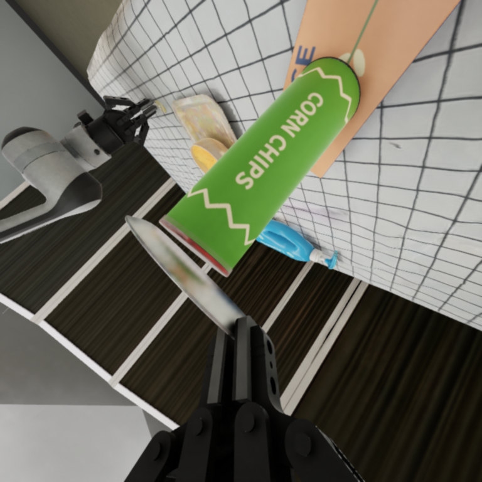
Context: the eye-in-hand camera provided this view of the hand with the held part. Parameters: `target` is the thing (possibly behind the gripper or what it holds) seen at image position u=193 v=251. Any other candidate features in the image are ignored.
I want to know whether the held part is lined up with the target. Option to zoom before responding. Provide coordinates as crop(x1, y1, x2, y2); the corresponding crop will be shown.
crop(80, 160, 300, 380)
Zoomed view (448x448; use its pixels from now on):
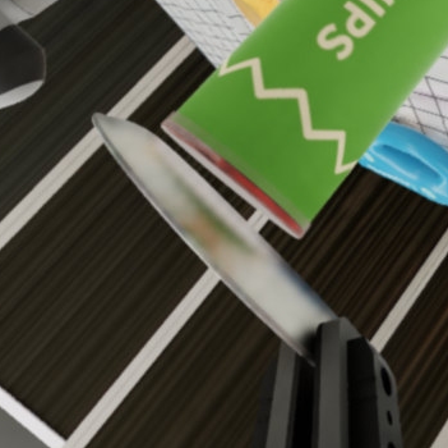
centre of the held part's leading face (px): [253, 231]
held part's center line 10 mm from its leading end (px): [234, 249]
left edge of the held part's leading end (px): [149, 127]
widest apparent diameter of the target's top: 182 px
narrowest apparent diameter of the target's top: 6 px
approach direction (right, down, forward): [0.61, -0.76, 0.21]
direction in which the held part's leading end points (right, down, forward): [0.69, -0.69, 0.21]
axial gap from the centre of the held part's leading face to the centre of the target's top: 8.4 mm
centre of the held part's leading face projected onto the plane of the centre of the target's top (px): [266, 214]
